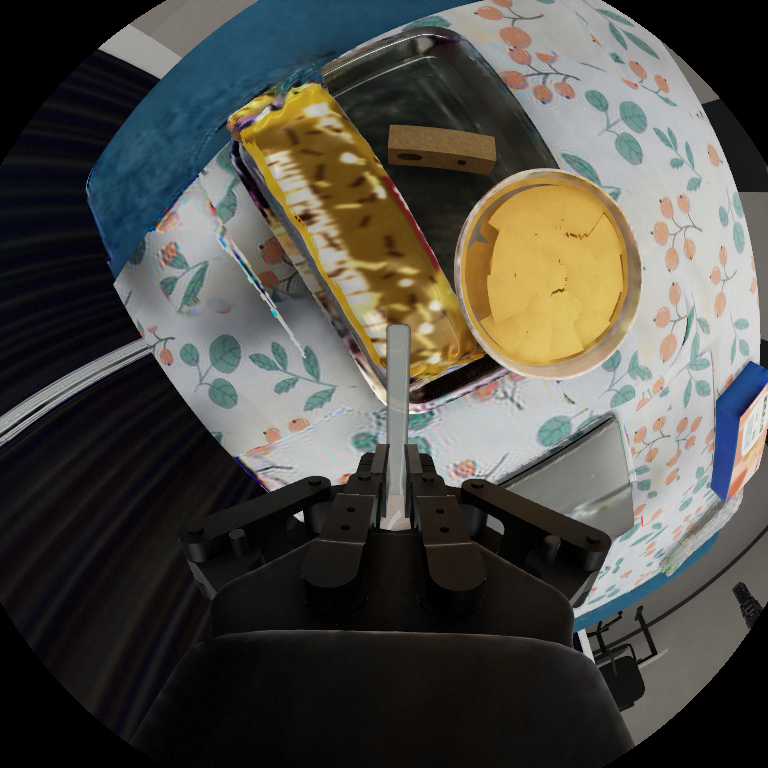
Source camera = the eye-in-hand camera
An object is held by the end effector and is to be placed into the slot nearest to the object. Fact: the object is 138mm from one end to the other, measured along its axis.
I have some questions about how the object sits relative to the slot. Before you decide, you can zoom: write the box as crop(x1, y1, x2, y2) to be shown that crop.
crop(180, 40, 630, 490)
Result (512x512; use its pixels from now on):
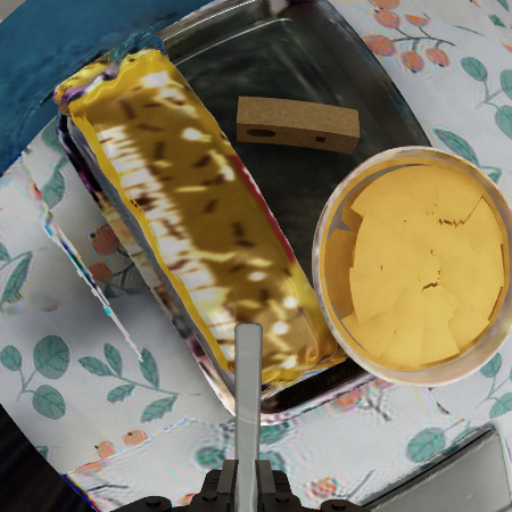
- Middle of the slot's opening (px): [260, 133]
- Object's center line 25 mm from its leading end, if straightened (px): [244, 380]

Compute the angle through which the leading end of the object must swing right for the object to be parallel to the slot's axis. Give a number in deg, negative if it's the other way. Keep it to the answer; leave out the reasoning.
4

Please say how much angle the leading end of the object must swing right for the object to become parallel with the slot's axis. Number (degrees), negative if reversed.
4
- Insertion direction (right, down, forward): [0.07, -0.99, -0.11]
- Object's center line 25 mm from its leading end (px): [248, 381]
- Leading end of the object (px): [248, 322]

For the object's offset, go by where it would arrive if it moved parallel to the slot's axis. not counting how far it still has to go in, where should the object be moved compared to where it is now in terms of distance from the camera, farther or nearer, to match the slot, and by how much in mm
farther, 5.5 mm

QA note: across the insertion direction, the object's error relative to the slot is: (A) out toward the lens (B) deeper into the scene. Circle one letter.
A

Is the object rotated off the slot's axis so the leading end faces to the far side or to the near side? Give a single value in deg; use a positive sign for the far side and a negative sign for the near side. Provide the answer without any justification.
1
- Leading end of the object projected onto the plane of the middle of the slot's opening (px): [261, 127]
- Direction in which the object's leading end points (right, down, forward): [0.01, -1.00, -0.10]
